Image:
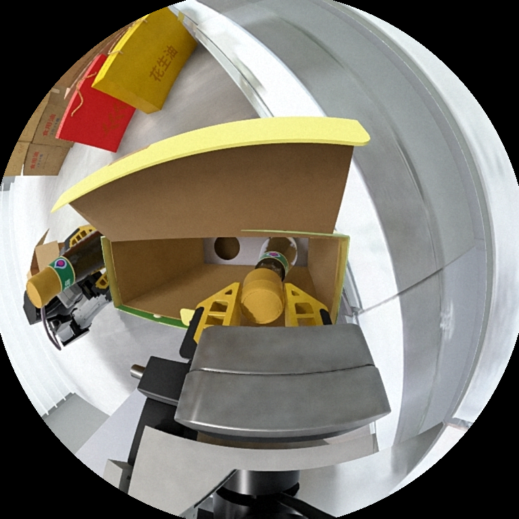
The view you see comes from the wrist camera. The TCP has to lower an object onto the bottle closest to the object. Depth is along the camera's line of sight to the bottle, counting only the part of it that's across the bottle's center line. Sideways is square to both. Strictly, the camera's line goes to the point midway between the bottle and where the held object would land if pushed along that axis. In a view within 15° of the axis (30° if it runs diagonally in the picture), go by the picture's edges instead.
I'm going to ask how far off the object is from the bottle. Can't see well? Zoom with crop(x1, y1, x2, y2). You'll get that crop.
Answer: crop(210, 220, 310, 320)
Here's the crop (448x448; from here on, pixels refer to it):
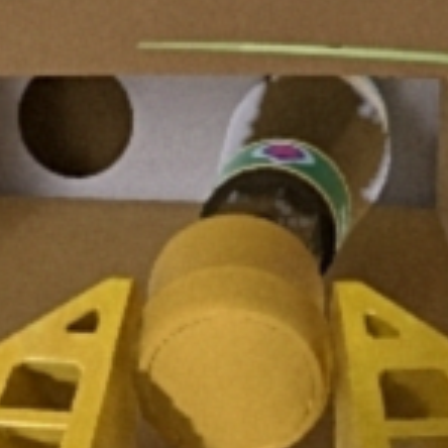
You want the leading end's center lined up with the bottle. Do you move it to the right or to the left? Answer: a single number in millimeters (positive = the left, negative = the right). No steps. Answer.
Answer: -0.4
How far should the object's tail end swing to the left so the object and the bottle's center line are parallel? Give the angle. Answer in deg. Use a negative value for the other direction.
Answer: 10
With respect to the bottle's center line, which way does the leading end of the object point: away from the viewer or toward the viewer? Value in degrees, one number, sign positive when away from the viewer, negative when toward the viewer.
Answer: -3
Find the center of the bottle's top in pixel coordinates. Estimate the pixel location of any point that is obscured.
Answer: (247, 275)
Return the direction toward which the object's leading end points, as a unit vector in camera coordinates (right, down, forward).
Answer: [0.05, -0.32, 0.95]
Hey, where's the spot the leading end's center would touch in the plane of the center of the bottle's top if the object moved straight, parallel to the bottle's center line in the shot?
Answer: (246, 273)
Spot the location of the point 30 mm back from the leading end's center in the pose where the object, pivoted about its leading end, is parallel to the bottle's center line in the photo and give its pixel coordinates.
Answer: (204, 356)
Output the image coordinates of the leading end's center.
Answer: (235, 294)
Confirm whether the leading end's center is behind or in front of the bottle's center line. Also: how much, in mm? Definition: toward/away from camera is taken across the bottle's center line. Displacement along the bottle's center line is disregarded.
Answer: in front, 0.3 mm
